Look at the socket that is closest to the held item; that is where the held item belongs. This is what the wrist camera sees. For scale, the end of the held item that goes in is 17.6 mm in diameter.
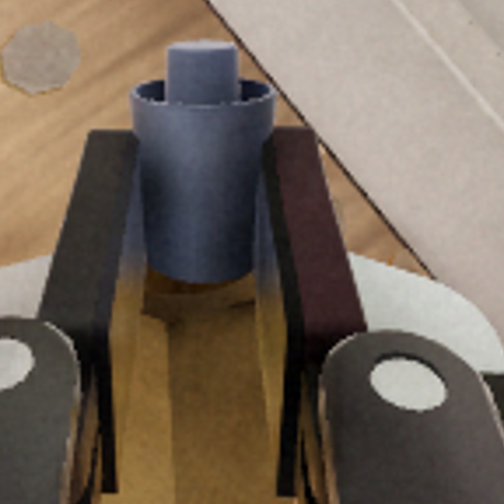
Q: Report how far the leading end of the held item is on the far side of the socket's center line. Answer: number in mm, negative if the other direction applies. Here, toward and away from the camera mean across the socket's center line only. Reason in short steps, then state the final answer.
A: Leading end at (203, 258), socket at (178, 257)
Gap along the axis ≈ 7.2 mm
Pushed straight in, it lands at (204, 307)
Its miss has a component of 50.6 px nearer to the camera
Scale that way ≈ 3.3 px/mm
Offset = 50.6 / 3.3 = 15.3 mm
Final answer: -15.3
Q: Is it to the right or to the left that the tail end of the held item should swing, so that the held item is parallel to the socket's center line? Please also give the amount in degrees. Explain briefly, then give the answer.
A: Leading end at (203, 258)
20 mm back along its center line: (202, 110)
If it were straight, that would be at (197, 111)
The difference has a component of 4.5 px to the right
At about 8.04 px/mm, that's 4.5 / 8.04 = 0.6 mm
Its tail end leans asin(0.6 / 20) = 2° that way, so its leading end points to the left
Final answer: 2° left
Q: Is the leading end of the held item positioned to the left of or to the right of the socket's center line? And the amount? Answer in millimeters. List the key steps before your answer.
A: Leading end at (203, 258), socket at (178, 257)
Gap along the axis ≈ 7.2 mm
Pushed straight in, it lands at (204, 307)
Its miss has a component of 24.1 px to the right
Scale that way ≈ 6.97 px/mm
Offset = 24.1 / 6.97 = 3.5 mm
Final answer: 3.5 mm right
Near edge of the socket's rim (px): (178, 294)
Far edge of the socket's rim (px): (178, 226)
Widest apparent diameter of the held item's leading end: 115 px
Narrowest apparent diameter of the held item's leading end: 48 px
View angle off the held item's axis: 66°
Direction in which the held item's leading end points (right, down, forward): [0.03, 0.97, 0.24]
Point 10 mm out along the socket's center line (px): (175, 196)
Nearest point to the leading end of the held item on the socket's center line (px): (176, 213)
